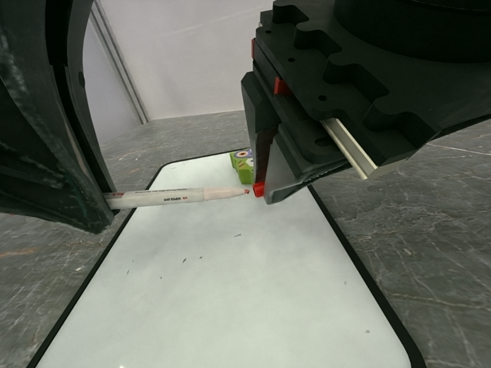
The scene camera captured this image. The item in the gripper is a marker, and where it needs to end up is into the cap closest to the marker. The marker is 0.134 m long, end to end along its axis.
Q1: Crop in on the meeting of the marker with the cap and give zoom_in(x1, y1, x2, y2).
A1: zoom_in(190, 150, 290, 250)
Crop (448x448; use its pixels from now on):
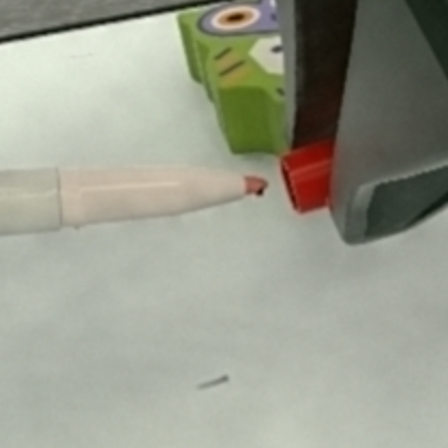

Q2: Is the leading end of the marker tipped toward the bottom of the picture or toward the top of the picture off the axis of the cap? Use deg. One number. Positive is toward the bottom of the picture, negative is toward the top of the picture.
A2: 12.4

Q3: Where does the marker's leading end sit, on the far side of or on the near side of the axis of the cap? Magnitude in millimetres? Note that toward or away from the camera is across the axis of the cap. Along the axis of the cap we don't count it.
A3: Hard to tell from this view: probably between 9.0 mm to the near side and 2.0 mm to the far side. A closer look or another angle would help.
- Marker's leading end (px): (268, 184)
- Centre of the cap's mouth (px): (288, 185)
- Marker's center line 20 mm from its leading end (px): (143, 193)
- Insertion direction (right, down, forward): [0.95, -0.29, 0.11]
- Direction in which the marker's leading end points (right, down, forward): [0.97, -0.06, 0.25]
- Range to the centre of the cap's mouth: 14.2 cm
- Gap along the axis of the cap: 3.8 mm
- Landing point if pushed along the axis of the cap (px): (290, 177)
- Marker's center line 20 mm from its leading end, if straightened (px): (147, 221)
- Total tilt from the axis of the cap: 15.3°
